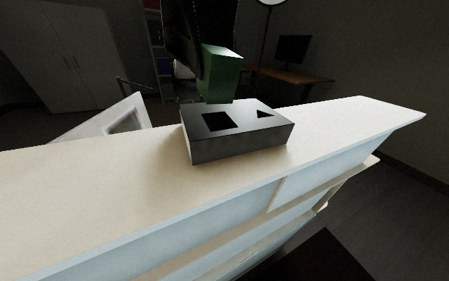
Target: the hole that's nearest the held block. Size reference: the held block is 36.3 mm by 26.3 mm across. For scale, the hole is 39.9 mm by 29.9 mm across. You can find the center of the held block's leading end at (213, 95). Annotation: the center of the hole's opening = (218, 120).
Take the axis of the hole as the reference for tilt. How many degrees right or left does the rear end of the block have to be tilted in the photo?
7° left.
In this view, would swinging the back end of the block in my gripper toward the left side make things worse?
No
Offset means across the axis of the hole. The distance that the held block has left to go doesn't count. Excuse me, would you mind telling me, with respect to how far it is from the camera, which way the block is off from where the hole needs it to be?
Too far from the camera
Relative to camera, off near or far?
Far
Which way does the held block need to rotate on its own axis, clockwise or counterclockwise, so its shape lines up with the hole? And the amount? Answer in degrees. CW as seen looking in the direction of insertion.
clockwise, 3 deg
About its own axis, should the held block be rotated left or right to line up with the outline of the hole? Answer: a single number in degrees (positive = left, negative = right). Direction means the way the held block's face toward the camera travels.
3
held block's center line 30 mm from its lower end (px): (218, 62)
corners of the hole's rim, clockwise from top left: (200, 113), (224, 111), (238, 127), (210, 131)
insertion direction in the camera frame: [-0.06, 0.80, 0.60]
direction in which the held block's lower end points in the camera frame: [-0.19, 0.72, 0.67]
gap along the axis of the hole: 24.6 mm
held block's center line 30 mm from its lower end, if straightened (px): (213, 60)
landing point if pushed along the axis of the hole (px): (213, 117)
